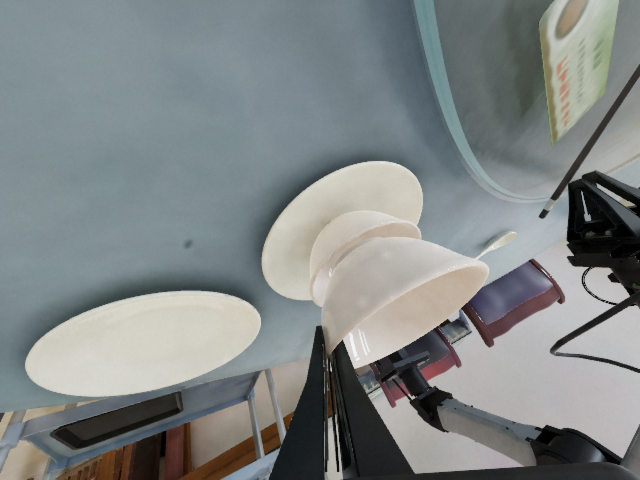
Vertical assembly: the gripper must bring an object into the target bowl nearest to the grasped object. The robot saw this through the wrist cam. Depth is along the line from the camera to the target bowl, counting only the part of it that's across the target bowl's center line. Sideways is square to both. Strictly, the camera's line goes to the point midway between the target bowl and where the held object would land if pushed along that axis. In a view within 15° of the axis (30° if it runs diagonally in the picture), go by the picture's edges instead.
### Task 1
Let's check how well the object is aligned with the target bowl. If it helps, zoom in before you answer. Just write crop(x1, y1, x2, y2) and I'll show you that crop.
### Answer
crop(200, 70, 450, 320)
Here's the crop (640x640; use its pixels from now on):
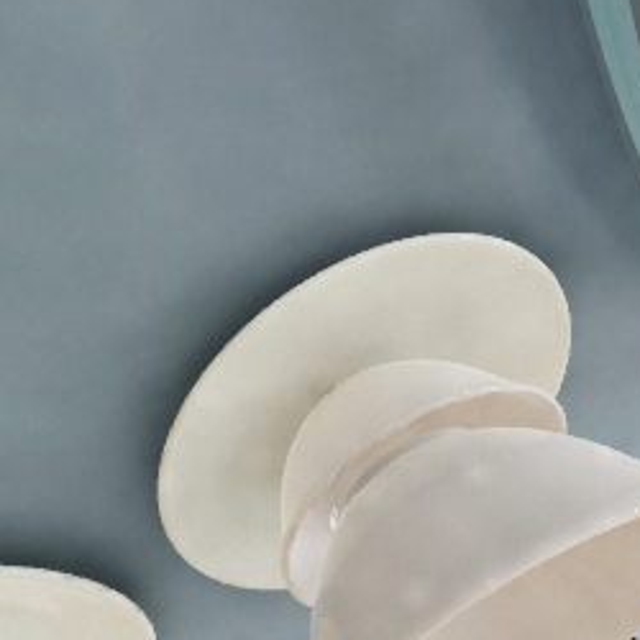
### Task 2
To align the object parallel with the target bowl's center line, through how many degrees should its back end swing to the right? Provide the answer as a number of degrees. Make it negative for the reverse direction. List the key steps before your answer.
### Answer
Leading end at (414, 490)
50 mm back along its center line: (518, 638)
If it were straight, that would be at (521, 635)
The difference has a component of 4.4 px to the left
At about 4.1 px/mm, that's 4.4 / 4.1 = 1.1 mm
Its back end leans asin(1.1 / 50) = 1° that way, so its leading end points to the right
So: +1
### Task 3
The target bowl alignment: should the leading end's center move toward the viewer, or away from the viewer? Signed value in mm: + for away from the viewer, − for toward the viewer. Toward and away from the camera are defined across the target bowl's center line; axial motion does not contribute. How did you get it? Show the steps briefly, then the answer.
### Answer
Leading end at (414, 490), target bowl at (430, 515)
Gap along the axis ≈ 5.0 mm
Pushed straight in, it lands at (406, 478)
Its miss has a component of 43.5 px toward the viewer
Scale that way ≈ 1.49 px/mm
Offset = 43.5 / 1.49 = 29.2 mm
So: +29.2
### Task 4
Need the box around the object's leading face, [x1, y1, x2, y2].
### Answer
[338, 427, 487, 544]
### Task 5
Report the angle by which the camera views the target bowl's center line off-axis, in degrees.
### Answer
63 deg
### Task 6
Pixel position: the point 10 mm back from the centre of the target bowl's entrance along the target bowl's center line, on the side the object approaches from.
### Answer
(446, 537)
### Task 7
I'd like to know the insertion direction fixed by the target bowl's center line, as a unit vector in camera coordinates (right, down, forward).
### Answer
[-0.40, -0.65, 0.65]
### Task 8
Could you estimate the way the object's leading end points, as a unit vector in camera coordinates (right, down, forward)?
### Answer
[-0.38, -0.66, 0.65]
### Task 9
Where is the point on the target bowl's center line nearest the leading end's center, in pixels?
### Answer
(438, 526)
